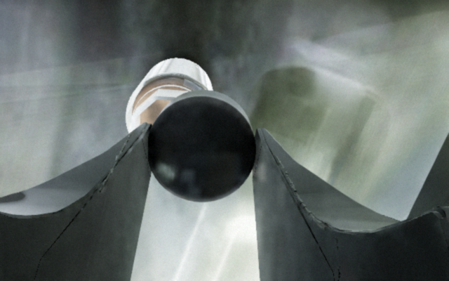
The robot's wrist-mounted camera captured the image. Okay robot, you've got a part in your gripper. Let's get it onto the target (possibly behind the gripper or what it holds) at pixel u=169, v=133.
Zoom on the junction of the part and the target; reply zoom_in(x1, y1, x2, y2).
zoom_in(90, 0, 350, 260)
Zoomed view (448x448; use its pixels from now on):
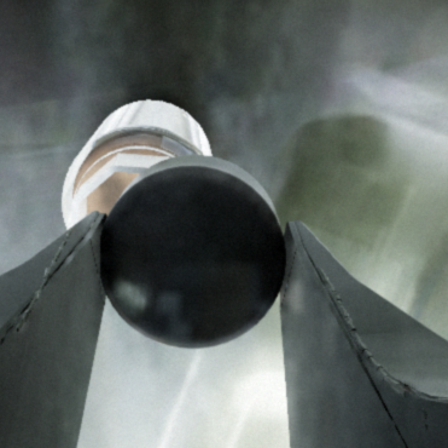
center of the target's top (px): (137,230)
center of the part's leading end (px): (195,239)
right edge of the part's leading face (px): (280,244)
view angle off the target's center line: 16°
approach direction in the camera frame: [-0.07, -0.29, 0.95]
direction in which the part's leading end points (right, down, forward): [-0.01, -0.22, 0.97]
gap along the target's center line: 8.5 mm
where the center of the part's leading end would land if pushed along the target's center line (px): (194,229)
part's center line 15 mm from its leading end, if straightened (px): (197,261)
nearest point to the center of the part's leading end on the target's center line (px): (135,241)
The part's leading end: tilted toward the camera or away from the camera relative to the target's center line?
away
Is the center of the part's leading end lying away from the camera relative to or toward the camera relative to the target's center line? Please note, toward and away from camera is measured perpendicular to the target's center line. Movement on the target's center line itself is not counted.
toward
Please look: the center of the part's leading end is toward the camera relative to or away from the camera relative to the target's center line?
toward
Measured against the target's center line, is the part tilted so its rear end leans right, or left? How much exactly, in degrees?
left, 4°
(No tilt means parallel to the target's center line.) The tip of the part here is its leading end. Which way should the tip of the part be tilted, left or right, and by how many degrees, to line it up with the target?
Left, 4 degrees
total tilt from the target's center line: 5°
